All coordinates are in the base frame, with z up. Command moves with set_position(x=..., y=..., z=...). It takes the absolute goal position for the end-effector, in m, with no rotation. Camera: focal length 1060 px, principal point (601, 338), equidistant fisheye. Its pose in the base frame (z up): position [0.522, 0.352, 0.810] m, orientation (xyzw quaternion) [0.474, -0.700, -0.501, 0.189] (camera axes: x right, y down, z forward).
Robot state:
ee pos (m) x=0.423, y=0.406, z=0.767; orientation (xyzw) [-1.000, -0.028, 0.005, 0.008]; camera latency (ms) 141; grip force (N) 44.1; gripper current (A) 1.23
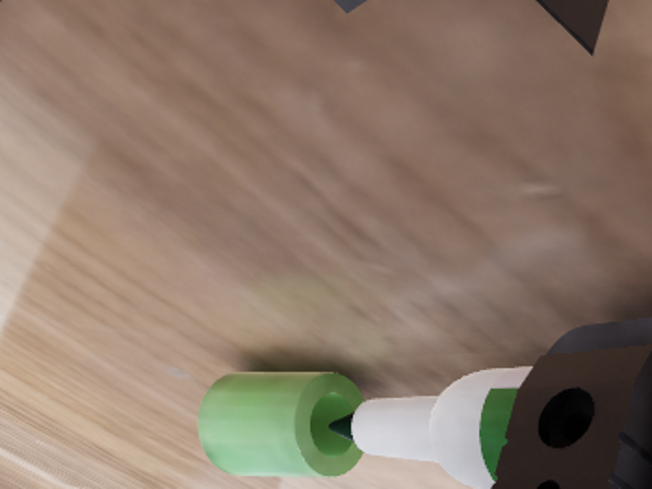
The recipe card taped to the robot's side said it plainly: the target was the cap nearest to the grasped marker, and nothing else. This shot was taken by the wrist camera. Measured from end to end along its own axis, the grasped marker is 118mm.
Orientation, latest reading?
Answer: [-1.000, -0.028, 0.005, 0.008]

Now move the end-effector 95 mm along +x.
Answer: set_position(x=0.518, y=0.406, z=0.767)

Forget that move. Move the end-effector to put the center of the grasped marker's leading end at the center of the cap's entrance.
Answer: set_position(x=0.423, y=0.407, z=0.767)
